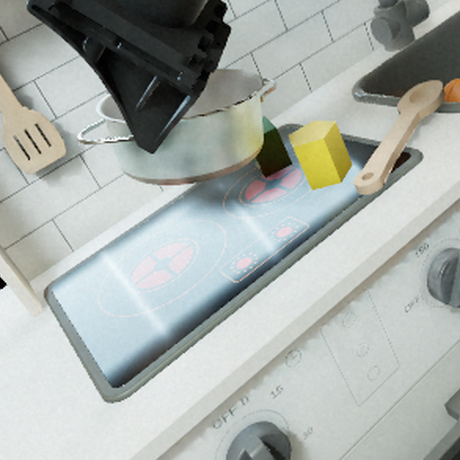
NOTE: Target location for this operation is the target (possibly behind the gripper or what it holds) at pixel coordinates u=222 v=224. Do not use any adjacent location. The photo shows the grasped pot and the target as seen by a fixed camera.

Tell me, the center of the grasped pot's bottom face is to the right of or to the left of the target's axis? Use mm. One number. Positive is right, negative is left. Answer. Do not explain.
5.1
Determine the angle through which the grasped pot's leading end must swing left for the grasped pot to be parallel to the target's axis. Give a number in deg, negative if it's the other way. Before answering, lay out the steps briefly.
Leading end at (193, 157)
30 mm back along its center line: (186, 121)
If it were straight, that would be at (176, 124)
The difference has a component of 10.7 px right
At about 1.34 px/mm, that's 10.7 / 1.34 = 8.0 mm
Its rear end leans asin(8.0 / 30) = 15° that way, so its leading end points left
Answer: -15
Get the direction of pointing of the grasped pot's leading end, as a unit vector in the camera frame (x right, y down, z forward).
[0.12, 0.89, 0.43]
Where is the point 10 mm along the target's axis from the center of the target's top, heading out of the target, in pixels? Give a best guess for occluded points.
(217, 214)
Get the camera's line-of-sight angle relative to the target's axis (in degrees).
63
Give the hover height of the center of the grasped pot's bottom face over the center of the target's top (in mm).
57.1
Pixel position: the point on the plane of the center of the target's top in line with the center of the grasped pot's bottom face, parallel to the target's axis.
(225, 215)
